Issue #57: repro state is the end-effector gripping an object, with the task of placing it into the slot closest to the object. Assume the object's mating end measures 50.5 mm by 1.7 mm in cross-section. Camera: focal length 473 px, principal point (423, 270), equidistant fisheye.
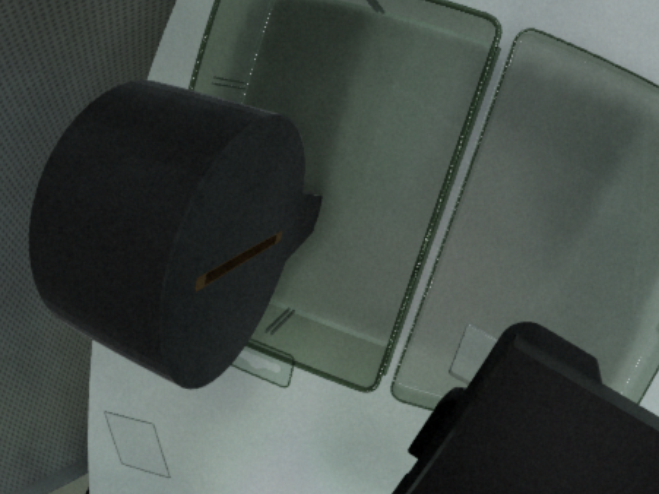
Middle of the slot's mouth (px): (245, 256)
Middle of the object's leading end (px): (459, 344)
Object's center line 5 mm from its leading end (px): (470, 351)
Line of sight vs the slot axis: 69°
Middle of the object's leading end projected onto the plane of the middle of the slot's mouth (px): (269, 275)
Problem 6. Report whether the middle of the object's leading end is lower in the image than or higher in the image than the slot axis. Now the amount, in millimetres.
Lower, 3.3 mm
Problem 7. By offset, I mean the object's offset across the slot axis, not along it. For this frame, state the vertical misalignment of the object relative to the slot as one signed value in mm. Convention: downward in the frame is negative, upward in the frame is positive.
-3.3 mm
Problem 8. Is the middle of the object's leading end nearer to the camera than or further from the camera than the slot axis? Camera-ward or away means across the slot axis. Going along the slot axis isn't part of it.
Further
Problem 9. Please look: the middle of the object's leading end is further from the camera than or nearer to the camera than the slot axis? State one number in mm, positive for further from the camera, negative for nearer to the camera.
32.2
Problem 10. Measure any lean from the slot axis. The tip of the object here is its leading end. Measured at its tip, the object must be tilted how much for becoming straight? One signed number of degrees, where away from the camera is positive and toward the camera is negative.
-3°
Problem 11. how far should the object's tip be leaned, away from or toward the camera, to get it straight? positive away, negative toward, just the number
-3°
